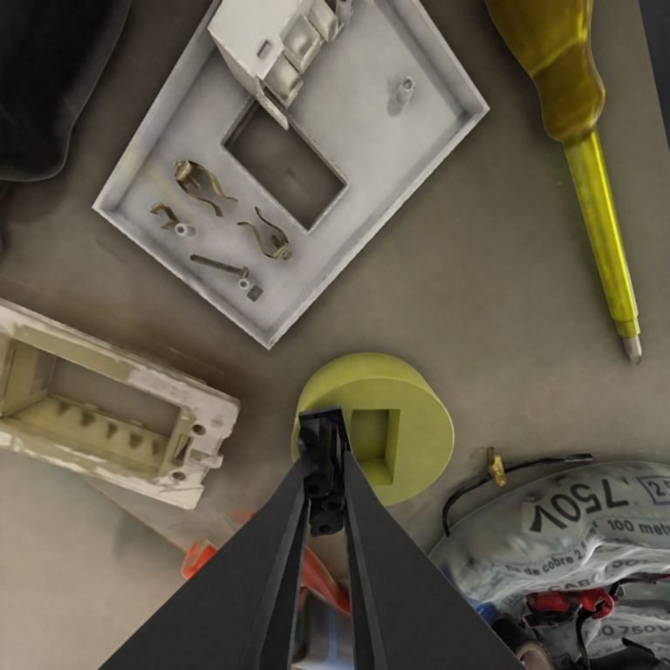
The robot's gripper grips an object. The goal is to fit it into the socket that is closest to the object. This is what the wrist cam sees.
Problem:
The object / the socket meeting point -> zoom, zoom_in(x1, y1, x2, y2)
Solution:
zoom_in(180, 310, 430, 560)
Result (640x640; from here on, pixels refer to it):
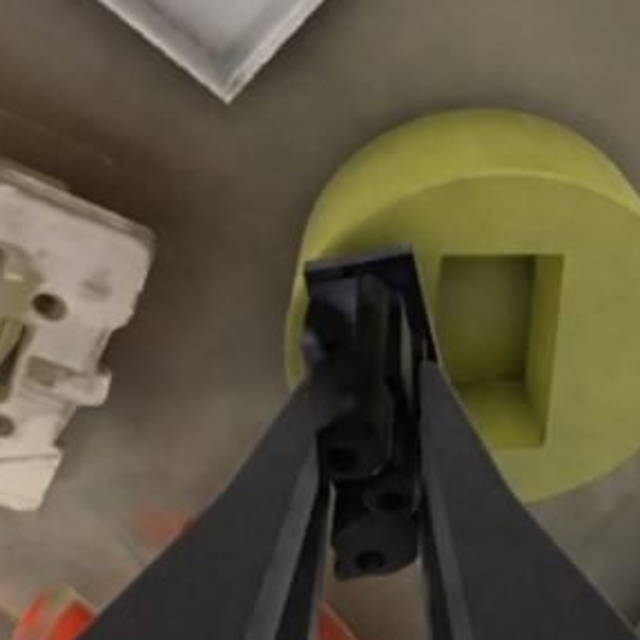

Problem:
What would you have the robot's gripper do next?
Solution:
Roll the object 12° clockwise, as seen from its back end. Move the object 19 mm to the right and 6 mm further from the camera. Then slide it straight in.

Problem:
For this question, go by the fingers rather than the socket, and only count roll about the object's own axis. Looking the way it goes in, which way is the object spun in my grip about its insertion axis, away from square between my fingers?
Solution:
Counterclockwise

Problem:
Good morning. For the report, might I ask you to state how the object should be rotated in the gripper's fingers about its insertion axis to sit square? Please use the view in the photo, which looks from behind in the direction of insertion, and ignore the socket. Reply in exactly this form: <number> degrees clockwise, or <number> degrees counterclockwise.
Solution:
12 degrees clockwise

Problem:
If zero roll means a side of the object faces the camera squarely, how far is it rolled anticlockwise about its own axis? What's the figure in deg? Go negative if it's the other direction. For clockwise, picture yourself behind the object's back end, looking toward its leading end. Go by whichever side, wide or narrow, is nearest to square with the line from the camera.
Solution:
11

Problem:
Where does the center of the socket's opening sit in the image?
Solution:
[494, 357]

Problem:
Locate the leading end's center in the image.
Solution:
[382, 347]

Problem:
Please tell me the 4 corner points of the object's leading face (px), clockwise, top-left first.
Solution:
[301, 261], [413, 240], [454, 423], [354, 441]

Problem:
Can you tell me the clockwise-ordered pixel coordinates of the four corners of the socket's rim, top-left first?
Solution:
[437, 254], [566, 254], [544, 448], [429, 450]

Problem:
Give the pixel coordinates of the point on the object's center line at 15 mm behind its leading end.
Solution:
[383, 422]

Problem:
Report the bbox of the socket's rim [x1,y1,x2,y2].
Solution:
[429, 254, 566, 450]

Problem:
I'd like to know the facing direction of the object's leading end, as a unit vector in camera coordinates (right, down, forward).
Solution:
[-0.03, -0.33, 0.94]

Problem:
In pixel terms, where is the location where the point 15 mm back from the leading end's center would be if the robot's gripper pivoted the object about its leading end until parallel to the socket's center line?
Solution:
[382, 421]

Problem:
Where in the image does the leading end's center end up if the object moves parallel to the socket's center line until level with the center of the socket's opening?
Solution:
[382, 342]
